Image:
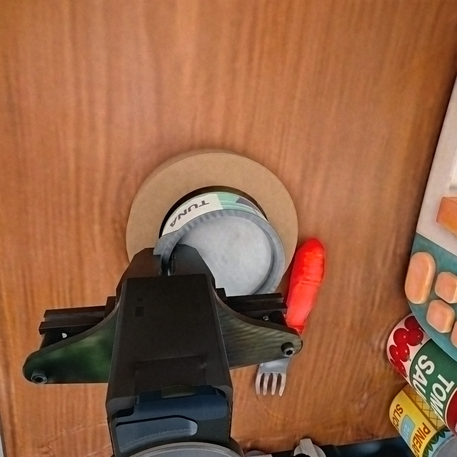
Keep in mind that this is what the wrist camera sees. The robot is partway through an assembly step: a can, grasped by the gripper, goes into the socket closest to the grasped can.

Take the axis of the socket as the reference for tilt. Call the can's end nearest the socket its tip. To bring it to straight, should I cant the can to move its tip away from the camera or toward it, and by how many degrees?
Tip away from the camera, 3°
